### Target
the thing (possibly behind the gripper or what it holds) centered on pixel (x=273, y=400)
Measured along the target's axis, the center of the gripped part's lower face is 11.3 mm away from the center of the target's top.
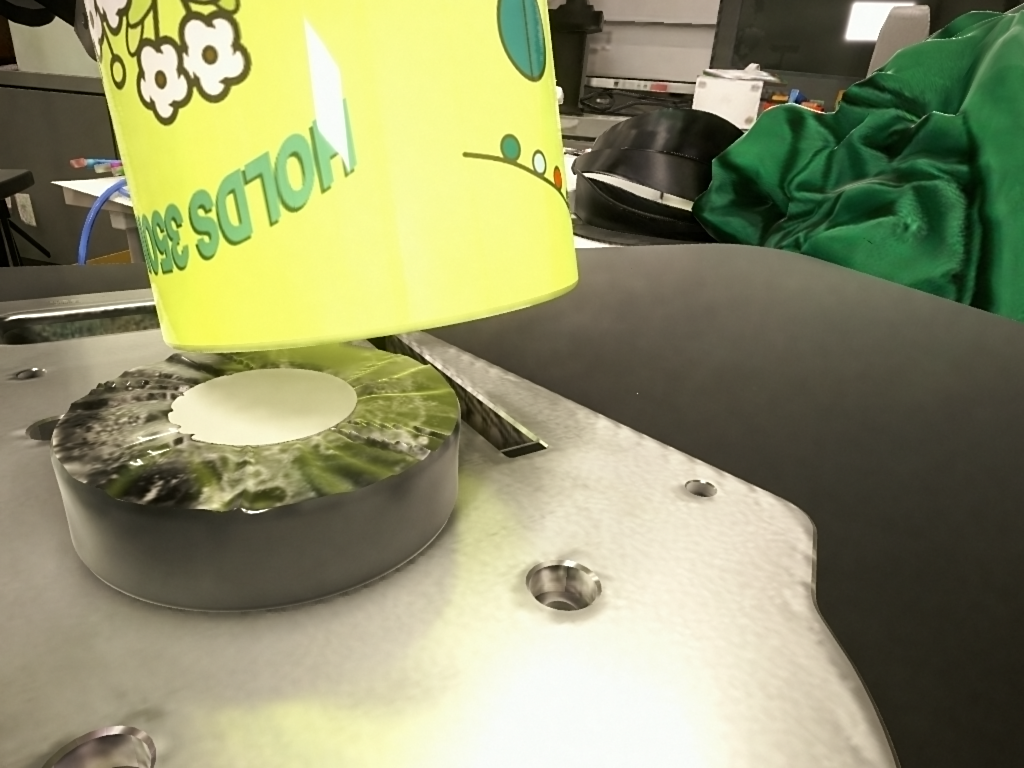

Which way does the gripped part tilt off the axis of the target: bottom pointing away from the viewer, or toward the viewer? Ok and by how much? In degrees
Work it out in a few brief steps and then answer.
If it were straight, the gripped part would be seen about 72° from end-on
It's seen about 84° from end-on
Its top leans 84 - 72 = 12° away from the viewer, so its bottom points toward the viewer
Answer: Toward, 12°
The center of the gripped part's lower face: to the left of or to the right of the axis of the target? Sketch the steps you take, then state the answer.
Bottom at (381, 308), target at (273, 400)
Gap along the axis ≈ 11.3 mm
Pushed straight on, it lands at (382, 357)
Its miss has a component of 110.7 px to the right
Scale that way ≈ 5.0 px/mm
Offset = 110.7 / 5.0 = 22.1 mm
Answer: Right
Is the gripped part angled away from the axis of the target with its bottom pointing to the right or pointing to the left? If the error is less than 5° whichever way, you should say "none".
Right
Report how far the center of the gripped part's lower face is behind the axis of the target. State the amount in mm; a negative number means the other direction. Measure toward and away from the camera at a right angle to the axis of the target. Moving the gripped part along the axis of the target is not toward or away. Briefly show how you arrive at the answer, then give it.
Bottom at (381, 308), target at (273, 400)
Gap along the axis ≈ 11.3 mm
Pushed straight on, it lands at (382, 357)
Its miss has a component of 38.0 px away from the viewer
Scale that way ≈ 1.9 px/mm
Offset = 38.0 / 1.9 = 20.0 mm
Answer: +20.0
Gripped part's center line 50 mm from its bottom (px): (338, 61)
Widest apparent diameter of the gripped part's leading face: 416 px
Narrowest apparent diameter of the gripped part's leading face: 46 px
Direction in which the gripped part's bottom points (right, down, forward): [0.13, 0.96, 0.24]
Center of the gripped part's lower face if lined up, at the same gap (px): (268, 344)
